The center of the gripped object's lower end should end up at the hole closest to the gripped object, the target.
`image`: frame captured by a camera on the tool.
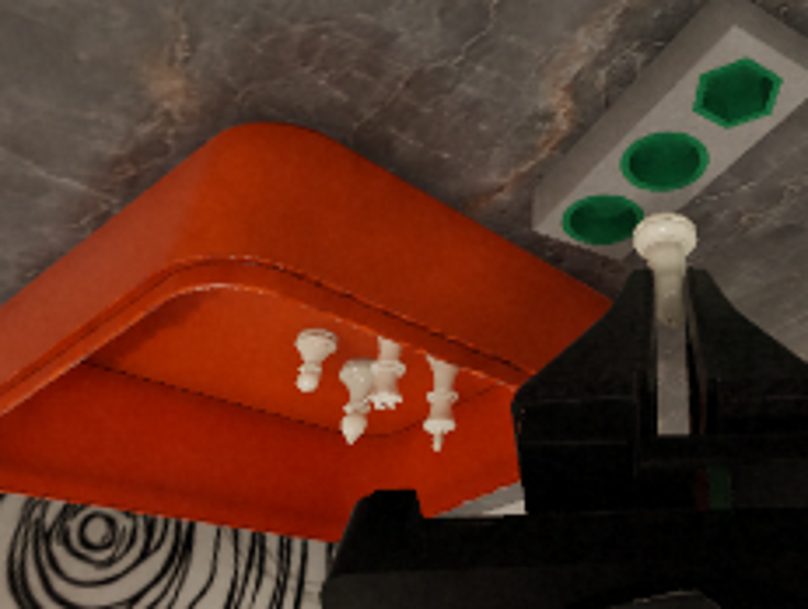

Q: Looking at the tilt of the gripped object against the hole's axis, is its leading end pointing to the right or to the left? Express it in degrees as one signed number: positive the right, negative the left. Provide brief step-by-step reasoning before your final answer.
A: Leading end at (664, 229)
30 mm back along its center line: (672, 319)
If it were straight, that would be at (674, 318)
The difference has a component of 2.5 px to the left
At about 3.71 px/mm, that's 2.5 / 3.71 = 0.7 mm
Its back end leans asin(0.7 / 30) = 1° that way, so its leading end points to the right
So: 1
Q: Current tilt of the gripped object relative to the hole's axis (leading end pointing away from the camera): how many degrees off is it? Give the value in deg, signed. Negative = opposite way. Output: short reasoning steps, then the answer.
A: If it were straight, the gripped object would be seen about 53° from end-on
It's seen about 55° from end-on
Its back end leans 55 - 53 = 2° further from the camera, so its leading end points nearer to the camera
So: -2
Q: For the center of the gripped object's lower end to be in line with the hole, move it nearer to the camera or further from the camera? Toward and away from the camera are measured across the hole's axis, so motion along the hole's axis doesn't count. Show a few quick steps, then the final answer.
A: Leading end at (664, 229), hole at (664, 162)
Gap along the axis ≈ 30.7 mm
Pushed straight in, it lands at (655, 153)
Its miss has a component of 10.7 px nearer to the camera
Scale that way ≈ 2.06 px/mm
Offset = 10.7 / 2.06 = 5.2 mm
So: Further
